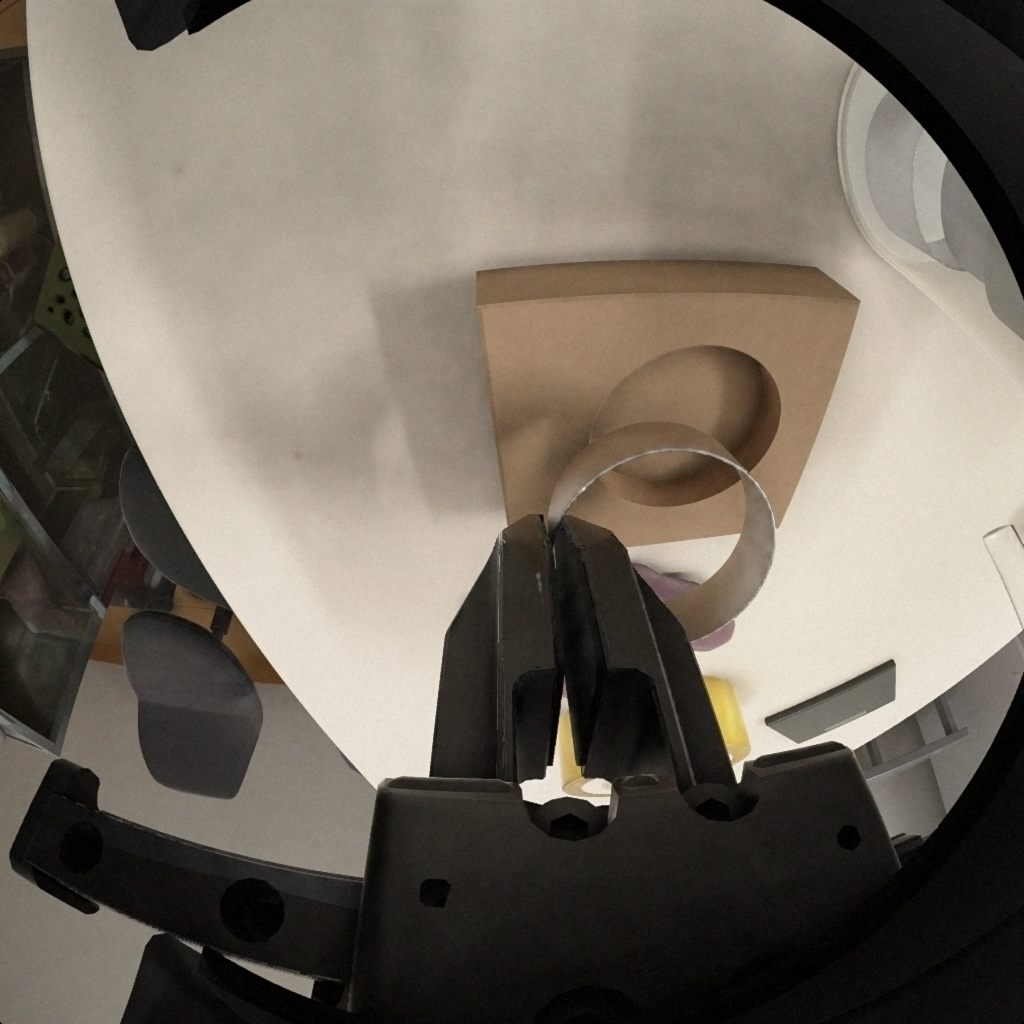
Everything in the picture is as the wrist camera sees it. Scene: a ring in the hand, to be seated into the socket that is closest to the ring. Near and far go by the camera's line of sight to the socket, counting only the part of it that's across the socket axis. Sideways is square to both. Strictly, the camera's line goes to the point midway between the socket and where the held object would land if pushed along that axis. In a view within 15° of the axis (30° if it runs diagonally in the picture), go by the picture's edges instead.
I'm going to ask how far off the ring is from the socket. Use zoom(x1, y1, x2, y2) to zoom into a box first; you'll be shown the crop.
zoom(390, 190, 970, 770)
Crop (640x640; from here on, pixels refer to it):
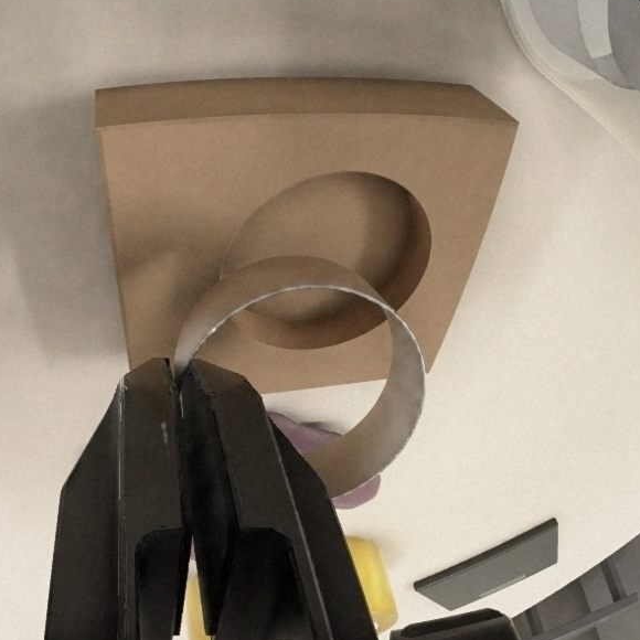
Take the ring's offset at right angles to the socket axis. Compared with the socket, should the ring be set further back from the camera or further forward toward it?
Further forward
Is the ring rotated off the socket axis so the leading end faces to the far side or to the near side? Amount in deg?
Far side, 22 deg
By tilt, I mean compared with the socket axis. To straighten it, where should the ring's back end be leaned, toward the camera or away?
It should be leaned away from the camera.
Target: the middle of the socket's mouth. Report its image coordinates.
(330, 271)
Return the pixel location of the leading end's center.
(288, 365)
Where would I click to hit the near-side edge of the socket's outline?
(297, 182)
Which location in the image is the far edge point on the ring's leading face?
(324, 447)
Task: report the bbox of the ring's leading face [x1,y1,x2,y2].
[174, 255, 394, 457]
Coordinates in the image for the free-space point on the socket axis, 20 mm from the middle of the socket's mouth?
(361, 335)
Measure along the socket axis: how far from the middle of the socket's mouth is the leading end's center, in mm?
17 mm
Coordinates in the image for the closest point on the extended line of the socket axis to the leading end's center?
(356, 326)
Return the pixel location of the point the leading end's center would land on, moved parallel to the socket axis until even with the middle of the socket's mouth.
(269, 309)
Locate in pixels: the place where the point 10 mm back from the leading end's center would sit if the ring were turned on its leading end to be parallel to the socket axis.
(300, 404)
